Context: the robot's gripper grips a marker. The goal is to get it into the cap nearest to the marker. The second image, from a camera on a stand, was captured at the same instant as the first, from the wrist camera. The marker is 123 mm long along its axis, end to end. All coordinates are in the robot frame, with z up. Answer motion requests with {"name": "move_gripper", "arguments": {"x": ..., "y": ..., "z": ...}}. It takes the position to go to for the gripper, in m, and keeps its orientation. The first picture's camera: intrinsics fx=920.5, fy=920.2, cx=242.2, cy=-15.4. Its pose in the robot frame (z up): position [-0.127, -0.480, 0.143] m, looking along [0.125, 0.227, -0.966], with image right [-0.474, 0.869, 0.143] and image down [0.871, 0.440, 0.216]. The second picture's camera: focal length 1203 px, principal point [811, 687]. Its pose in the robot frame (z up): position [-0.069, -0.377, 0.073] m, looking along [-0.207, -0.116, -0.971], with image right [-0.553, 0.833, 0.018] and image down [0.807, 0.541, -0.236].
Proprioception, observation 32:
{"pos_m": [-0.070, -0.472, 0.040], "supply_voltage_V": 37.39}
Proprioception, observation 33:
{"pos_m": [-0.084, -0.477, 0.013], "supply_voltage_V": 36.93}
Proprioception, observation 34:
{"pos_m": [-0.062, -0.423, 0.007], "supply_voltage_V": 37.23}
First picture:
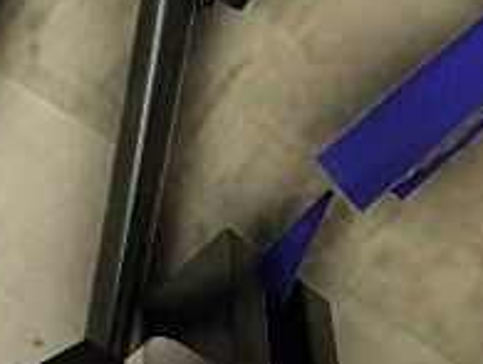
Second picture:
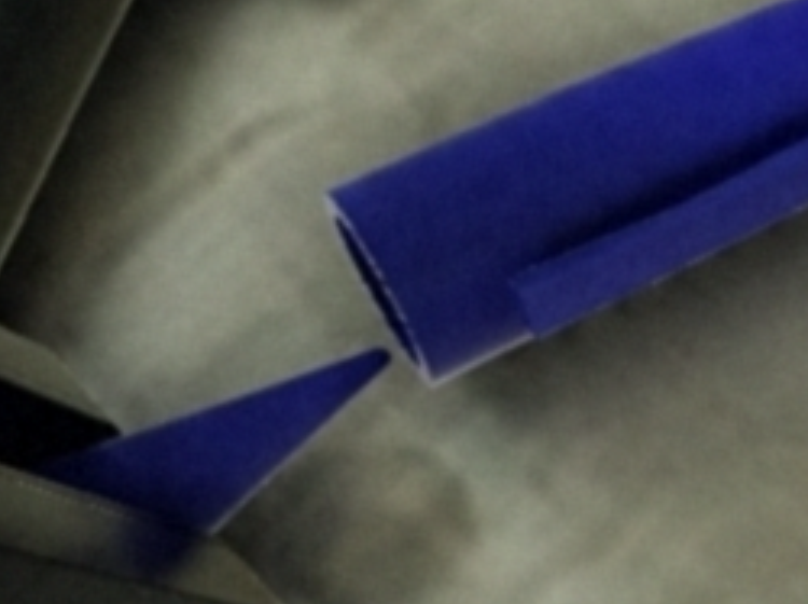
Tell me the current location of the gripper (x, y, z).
[-0.062, -0.423, 0.007]
